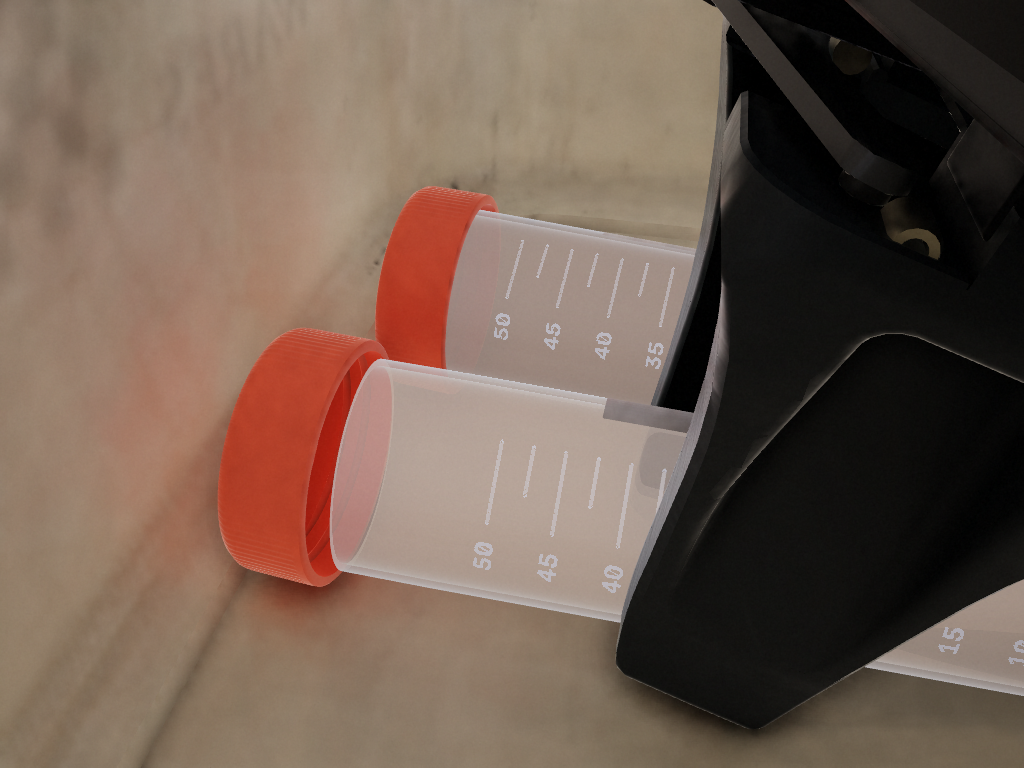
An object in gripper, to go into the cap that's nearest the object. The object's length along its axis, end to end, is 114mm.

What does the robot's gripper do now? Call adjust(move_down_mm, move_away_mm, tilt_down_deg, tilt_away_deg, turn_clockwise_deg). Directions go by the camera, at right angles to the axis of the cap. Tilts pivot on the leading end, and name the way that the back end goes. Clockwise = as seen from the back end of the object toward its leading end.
adjust(0.2, 0.0, 2, -3, 0)
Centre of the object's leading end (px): (364, 464)
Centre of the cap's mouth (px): (351, 463)
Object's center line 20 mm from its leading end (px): (504, 489)
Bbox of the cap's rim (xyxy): [305, 351, 391, 575]
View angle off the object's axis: 77°
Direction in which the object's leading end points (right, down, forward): [-0.98, -0.17, 0.12]
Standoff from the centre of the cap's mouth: 1.8 mm
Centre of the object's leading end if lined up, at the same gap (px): (363, 466)
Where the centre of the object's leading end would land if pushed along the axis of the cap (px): (352, 461)
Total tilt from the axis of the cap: 4°
